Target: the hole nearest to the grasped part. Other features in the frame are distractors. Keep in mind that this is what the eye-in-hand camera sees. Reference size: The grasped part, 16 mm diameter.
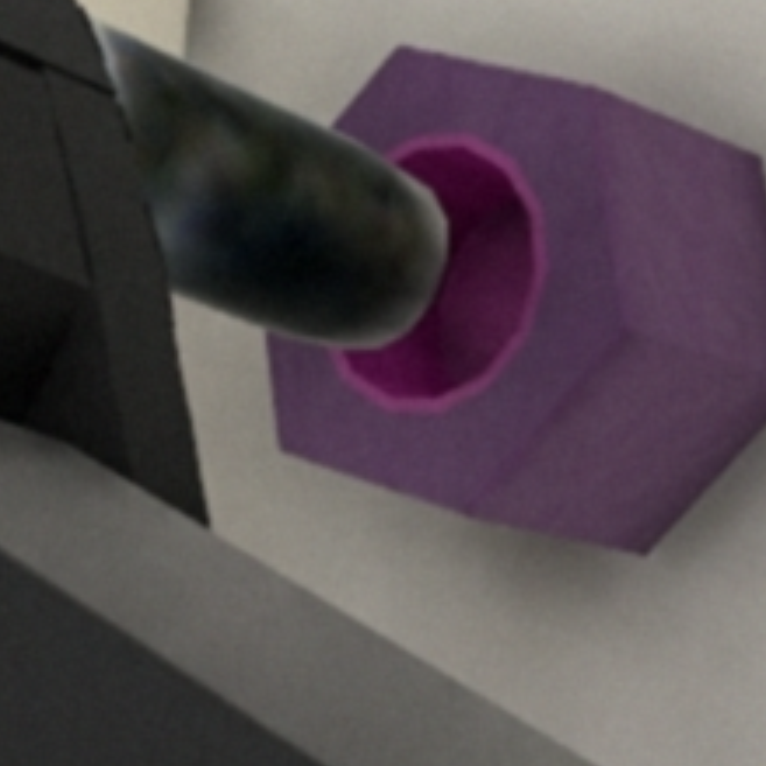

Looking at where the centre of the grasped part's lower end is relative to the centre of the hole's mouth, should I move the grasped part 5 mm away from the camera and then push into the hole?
Not yet. Tilt the grasped part's rear end 4° down in the image and 5° towards the camera, pivoting on its leading end. Then make that move, and slide it straight in.
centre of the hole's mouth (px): (427, 271)
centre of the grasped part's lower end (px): (385, 266)
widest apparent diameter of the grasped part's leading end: 186 px
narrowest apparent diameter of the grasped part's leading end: 129 px
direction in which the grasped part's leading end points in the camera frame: [0.67, 0.30, 0.68]
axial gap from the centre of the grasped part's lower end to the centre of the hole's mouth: 12 mm
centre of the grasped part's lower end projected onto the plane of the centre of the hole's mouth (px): (475, 294)
